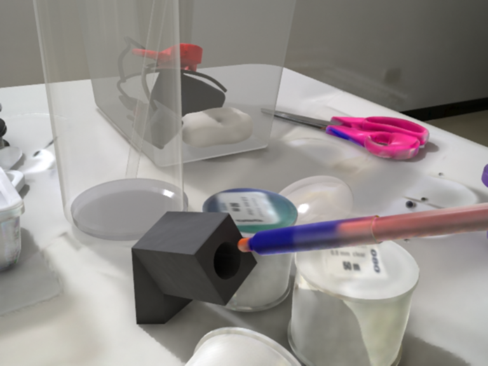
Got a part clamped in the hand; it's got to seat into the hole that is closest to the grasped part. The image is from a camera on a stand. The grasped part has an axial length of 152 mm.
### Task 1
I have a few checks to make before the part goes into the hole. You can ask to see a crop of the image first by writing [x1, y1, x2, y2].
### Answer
[180, 160, 310, 290]
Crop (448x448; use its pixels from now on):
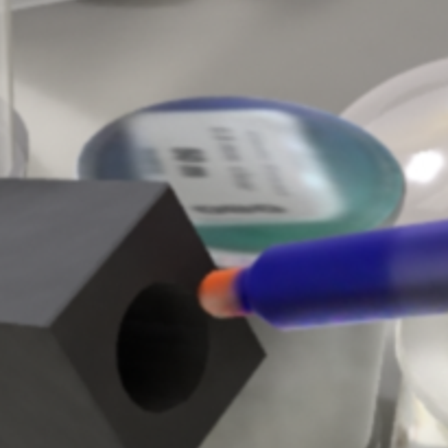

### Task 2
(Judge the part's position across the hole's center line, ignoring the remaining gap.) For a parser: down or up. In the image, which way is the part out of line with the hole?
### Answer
up

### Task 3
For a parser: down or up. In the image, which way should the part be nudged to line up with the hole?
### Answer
down

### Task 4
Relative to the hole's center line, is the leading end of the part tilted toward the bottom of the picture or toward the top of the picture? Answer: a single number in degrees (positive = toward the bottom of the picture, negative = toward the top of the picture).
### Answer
+8

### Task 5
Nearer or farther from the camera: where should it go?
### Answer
nearer

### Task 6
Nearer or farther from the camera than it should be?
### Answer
farther
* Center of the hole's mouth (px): [163, 346]
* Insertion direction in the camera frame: [-0.73, 0.02, 0.68]
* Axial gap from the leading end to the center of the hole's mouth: 3.0 mm
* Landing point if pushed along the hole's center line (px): [191, 293]
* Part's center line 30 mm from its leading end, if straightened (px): [408, 311]
